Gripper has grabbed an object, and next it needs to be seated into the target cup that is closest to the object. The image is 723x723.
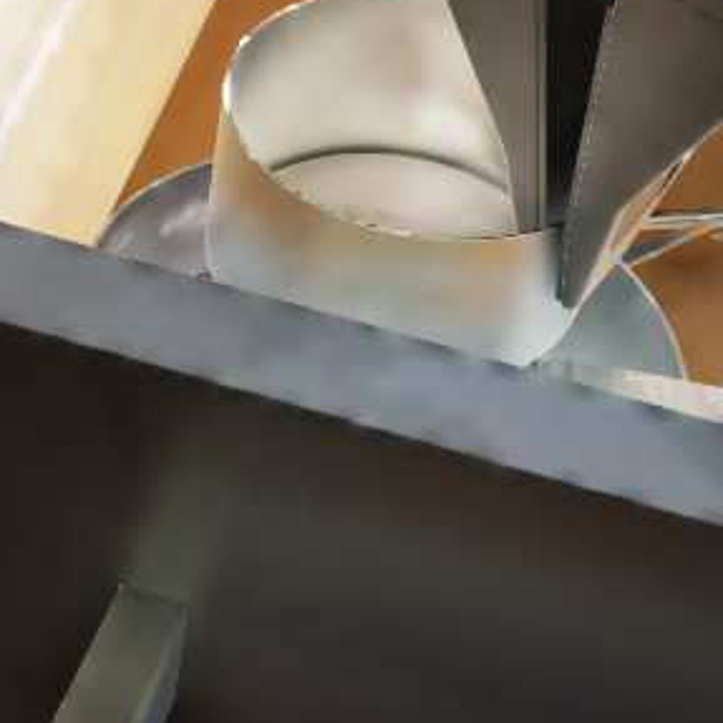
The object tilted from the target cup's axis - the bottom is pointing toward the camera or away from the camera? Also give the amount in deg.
away, 4.5 deg
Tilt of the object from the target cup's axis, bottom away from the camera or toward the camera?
away
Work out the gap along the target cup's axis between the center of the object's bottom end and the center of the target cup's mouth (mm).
6 mm
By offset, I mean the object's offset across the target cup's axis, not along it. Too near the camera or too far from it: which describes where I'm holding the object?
Too far from it.
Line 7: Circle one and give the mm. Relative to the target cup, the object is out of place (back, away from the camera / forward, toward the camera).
Back, away from the camera, 8 mm
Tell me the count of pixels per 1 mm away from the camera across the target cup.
4.3
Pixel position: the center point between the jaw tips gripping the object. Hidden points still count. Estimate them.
(571,268)
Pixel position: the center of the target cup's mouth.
(383,334)
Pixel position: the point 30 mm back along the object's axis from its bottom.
(423,104)
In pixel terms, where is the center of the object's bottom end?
(391,268)
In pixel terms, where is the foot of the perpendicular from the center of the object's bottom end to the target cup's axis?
(391,301)
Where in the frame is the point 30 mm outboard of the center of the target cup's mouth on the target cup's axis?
(422,162)
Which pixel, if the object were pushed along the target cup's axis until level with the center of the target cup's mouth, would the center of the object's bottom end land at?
(384,301)
